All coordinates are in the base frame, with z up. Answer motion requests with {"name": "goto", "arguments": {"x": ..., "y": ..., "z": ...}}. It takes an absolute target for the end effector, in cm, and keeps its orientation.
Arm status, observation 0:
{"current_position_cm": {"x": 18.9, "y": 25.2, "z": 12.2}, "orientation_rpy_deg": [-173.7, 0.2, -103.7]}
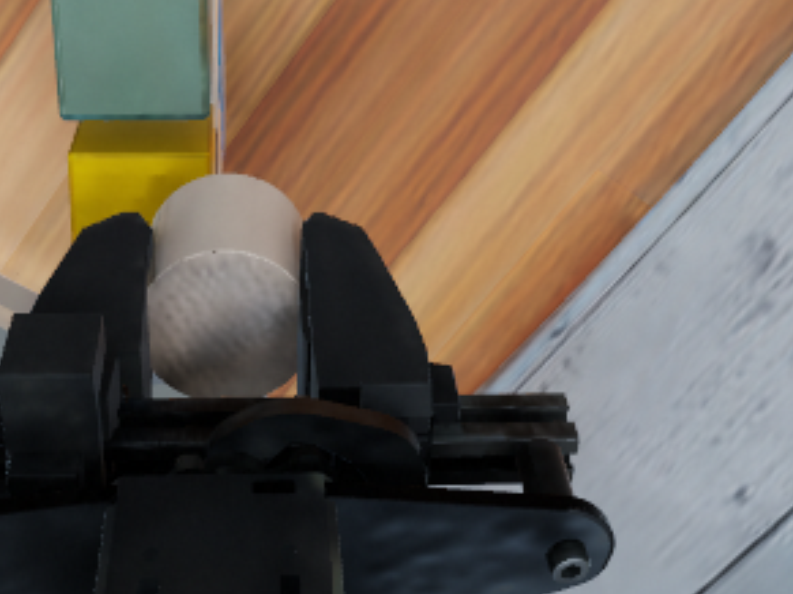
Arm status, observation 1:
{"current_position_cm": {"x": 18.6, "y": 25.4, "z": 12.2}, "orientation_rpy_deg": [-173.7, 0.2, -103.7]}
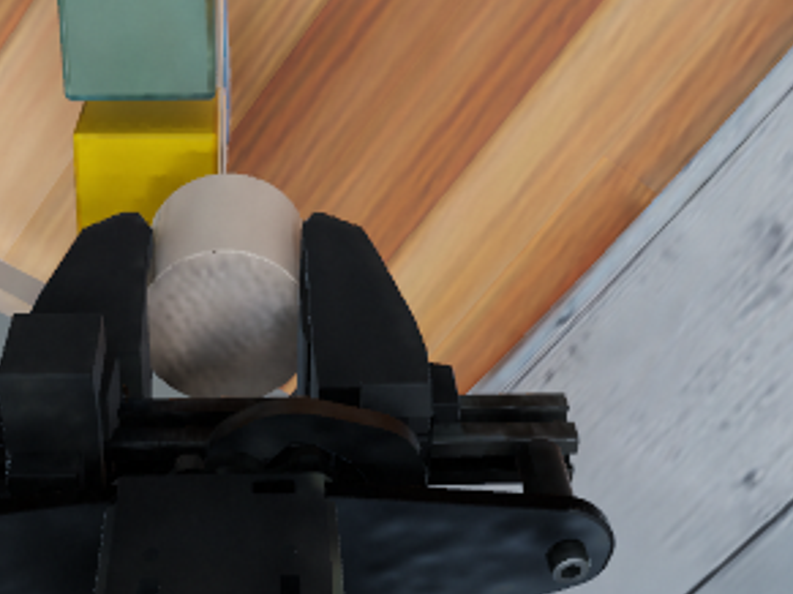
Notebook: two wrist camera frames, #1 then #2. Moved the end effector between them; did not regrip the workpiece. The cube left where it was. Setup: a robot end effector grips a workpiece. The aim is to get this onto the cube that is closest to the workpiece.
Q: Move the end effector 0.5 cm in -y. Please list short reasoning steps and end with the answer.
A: Now at {"x": 18.6, "y": 25.4, "z": 12.2}
Move by {"x": 0.0, "y": -0.5, "z": 0.0}
x: 18.6 + 0.0 = 18.6
y: 25.4 - 0.5 = 24.9
z: 12.2 + 0.0 = 12.2
So: {"name": "goto", "arguments": {"x": 18.6, "y": 24.9, "z": 12.2}}
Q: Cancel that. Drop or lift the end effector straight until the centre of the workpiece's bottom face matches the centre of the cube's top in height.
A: {"name": "goto", "arguments": {"x": 18.6, "y": 25.4, "z": 10.0}}
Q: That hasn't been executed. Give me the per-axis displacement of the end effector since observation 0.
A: {"x": -0.3, "y": 0.2, "z": 0.0}
